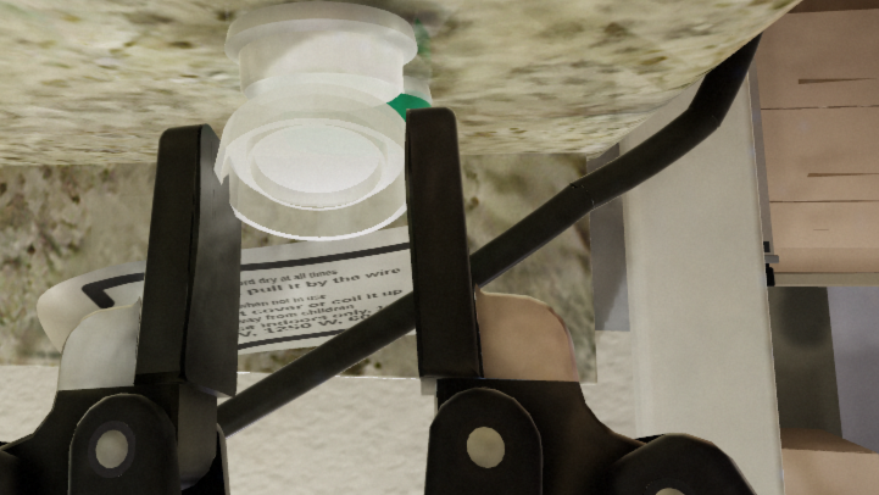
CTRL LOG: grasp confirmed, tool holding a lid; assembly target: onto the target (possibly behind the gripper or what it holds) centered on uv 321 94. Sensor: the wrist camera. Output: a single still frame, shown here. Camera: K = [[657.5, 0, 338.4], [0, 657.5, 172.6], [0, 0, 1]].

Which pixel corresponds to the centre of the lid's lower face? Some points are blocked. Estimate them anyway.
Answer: (317, 150)

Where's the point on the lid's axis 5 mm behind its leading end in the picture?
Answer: (316, 175)

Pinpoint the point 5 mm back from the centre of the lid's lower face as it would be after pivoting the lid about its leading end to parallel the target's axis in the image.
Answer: (316, 181)

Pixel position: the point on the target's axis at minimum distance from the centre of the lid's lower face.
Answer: (320, 153)

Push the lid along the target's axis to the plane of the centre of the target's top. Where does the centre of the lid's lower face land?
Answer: (317, 90)

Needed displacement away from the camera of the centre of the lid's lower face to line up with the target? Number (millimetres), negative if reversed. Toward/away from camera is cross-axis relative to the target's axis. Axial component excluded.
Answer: 2.3

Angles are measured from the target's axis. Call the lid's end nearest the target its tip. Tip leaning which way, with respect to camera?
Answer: Away from the camera.

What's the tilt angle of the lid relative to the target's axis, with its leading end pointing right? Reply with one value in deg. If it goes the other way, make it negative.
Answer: 1
